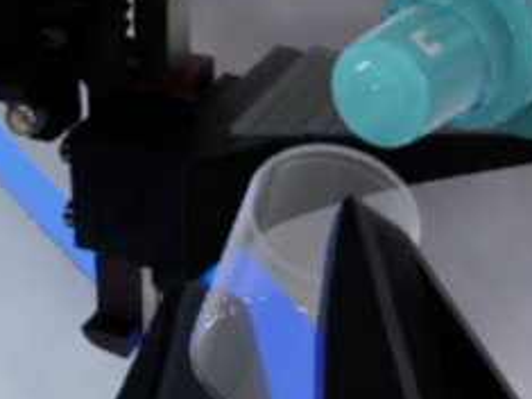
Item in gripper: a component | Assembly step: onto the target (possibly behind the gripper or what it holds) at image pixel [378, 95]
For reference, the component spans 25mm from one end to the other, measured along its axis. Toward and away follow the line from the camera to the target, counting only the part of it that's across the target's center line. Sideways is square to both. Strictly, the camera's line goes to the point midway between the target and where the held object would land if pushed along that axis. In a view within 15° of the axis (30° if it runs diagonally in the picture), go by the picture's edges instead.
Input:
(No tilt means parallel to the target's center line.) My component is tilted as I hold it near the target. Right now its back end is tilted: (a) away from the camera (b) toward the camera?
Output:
b
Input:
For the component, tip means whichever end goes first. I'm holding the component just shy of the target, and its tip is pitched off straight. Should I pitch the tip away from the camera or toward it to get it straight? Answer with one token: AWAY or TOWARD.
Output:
TOWARD
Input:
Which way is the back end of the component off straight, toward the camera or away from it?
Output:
Toward the camera, by 7°.
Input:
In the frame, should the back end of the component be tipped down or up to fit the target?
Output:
up
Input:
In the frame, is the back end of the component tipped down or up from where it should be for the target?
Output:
down
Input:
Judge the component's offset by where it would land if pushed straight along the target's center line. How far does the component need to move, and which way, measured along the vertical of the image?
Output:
8.7 mm toward the top
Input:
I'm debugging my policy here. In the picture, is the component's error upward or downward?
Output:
Downward
